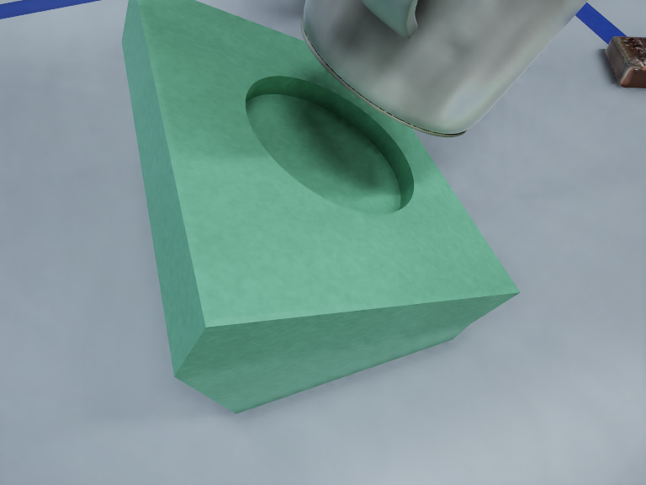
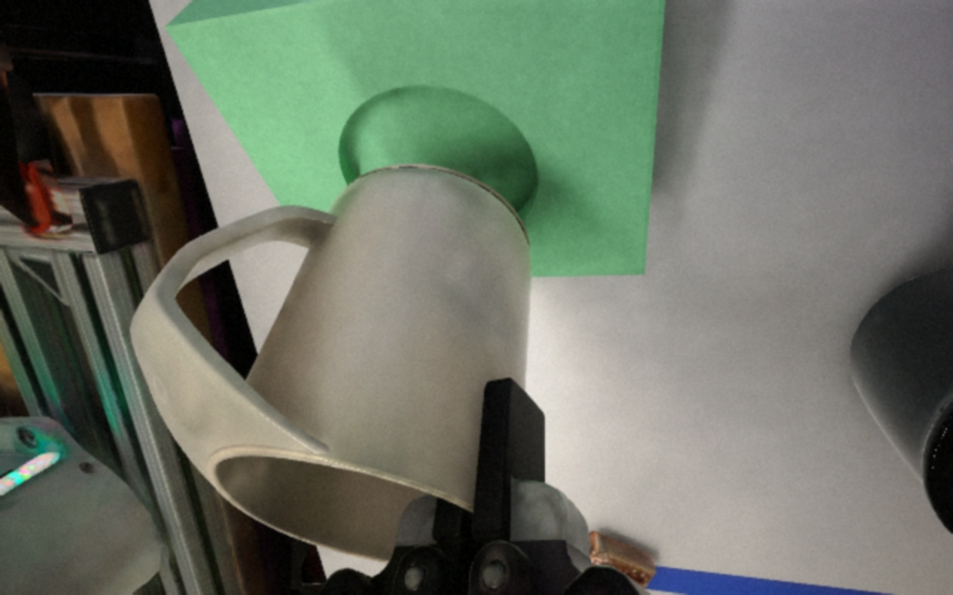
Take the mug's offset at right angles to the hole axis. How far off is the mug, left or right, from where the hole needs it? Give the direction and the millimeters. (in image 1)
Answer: 2.2 mm right

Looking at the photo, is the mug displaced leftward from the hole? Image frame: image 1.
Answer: No

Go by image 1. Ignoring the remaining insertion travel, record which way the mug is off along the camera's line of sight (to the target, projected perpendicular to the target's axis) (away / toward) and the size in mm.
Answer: Away, 5.1 mm

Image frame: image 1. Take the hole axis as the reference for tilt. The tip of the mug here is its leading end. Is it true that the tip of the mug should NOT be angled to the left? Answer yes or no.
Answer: no
